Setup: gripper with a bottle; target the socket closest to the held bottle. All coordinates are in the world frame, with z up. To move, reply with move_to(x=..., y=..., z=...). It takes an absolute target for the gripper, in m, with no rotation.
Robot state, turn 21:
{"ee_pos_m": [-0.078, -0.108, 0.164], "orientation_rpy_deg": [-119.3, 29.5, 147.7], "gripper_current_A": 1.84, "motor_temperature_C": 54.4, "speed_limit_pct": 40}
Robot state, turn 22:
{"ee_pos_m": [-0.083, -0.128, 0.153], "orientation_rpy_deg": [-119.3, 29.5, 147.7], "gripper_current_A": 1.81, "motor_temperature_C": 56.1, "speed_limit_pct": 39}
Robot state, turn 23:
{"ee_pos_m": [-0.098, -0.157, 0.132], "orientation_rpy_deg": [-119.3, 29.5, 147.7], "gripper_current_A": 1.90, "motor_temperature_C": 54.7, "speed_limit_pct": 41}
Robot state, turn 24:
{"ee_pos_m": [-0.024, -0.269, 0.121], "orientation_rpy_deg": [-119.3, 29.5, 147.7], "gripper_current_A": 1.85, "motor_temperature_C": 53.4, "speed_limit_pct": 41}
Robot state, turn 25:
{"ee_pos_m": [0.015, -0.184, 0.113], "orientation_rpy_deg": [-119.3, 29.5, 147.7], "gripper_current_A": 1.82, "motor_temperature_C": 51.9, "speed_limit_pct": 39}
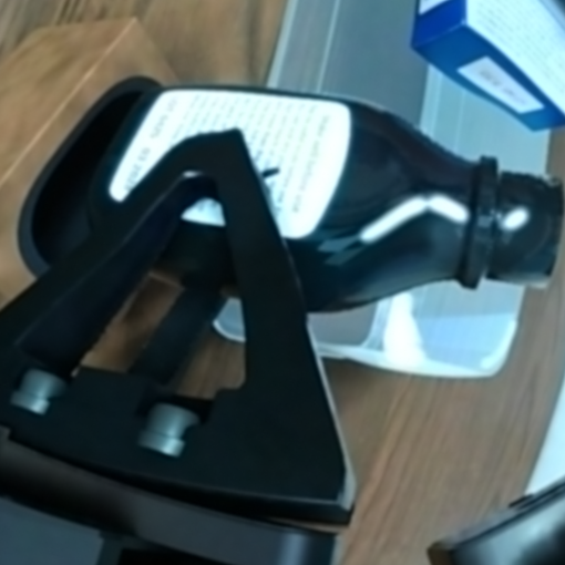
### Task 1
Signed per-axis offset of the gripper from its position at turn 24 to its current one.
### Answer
[0.039, 0.085, -0.008]

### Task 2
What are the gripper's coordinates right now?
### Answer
[0.015, -0.184, 0.113]

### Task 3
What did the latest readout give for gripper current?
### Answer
1.82 A
